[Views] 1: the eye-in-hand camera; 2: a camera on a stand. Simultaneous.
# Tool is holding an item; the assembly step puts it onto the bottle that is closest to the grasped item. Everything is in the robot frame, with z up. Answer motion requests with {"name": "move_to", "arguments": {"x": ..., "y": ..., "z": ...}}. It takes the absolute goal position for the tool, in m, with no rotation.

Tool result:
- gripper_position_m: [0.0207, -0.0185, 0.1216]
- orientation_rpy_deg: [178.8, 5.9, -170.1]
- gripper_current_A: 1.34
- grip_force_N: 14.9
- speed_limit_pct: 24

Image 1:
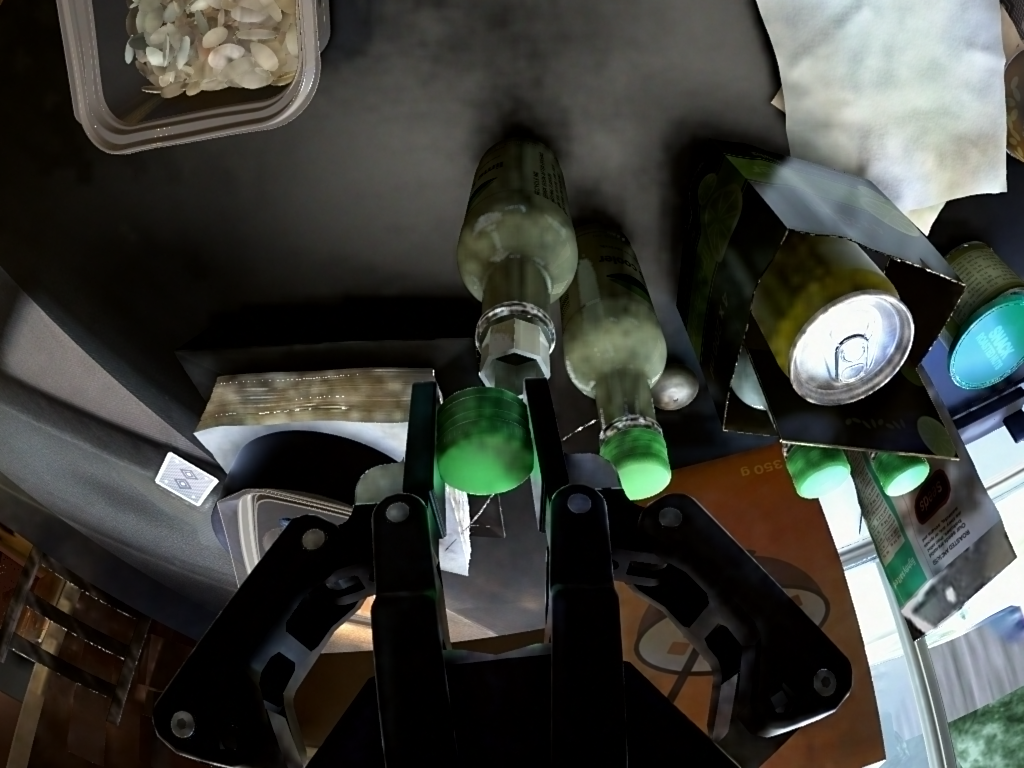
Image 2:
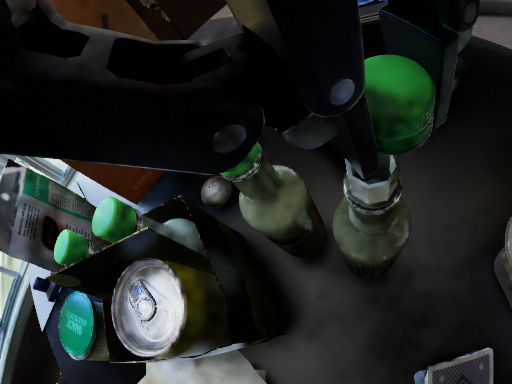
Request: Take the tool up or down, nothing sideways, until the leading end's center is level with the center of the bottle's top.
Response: {"name": "move_to", "arguments": {"x": 0.0207, "y": -0.0185, "z": 0.1046}}

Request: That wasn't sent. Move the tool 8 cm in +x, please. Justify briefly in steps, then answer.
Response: Now at [0.0207, -0.0185, 0.1216]
Move by [0.0800, 0.0000, 0.0000]
x: 0.0207 + 0.0800 = 0.1007
y: -0.0185 + 0.0000 = -0.0185
z: 0.1216 + 0.0000 = 0.1216
Final answer: {"name": "move_to", "arguments": {"x": 0.1007, "y": -0.0185, "z": 0.1216}}
